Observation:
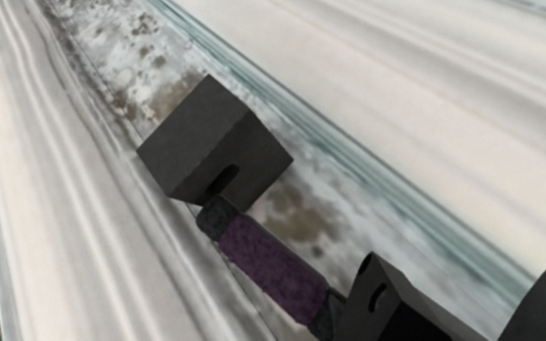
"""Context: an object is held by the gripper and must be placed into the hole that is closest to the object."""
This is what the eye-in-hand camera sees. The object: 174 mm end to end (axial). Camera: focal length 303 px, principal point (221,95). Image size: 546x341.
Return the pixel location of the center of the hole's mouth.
(222,181)
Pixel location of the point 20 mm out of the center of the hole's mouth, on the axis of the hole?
(249,212)
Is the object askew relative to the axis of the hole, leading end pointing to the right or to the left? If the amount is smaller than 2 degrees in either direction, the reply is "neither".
left
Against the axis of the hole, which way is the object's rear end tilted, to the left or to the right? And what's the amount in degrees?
right, 10 degrees
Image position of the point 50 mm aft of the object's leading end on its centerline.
(295,285)
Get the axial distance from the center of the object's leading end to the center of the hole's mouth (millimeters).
2 mm
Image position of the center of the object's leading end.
(204,206)
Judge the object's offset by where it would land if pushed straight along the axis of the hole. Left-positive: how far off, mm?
14 mm
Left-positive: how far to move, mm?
-14 mm
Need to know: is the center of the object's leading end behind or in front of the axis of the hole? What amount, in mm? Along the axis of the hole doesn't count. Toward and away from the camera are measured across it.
behind, 3 mm
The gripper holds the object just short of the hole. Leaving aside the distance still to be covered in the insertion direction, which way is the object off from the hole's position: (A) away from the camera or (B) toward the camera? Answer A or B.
A
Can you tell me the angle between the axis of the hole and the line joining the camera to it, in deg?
65 degrees
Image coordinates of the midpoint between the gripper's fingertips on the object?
(338,319)
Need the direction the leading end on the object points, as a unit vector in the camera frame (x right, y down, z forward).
[-0.76, -0.49, 0.44]
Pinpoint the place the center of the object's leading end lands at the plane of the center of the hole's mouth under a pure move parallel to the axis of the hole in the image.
(202,202)
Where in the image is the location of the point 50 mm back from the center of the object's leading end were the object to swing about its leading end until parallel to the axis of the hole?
(280,304)
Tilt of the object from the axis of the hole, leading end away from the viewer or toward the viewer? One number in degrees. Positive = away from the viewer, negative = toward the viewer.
-8
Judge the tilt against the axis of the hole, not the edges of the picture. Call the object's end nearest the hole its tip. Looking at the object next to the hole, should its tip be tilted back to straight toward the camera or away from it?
Its tip should be tilted back away from the camera.
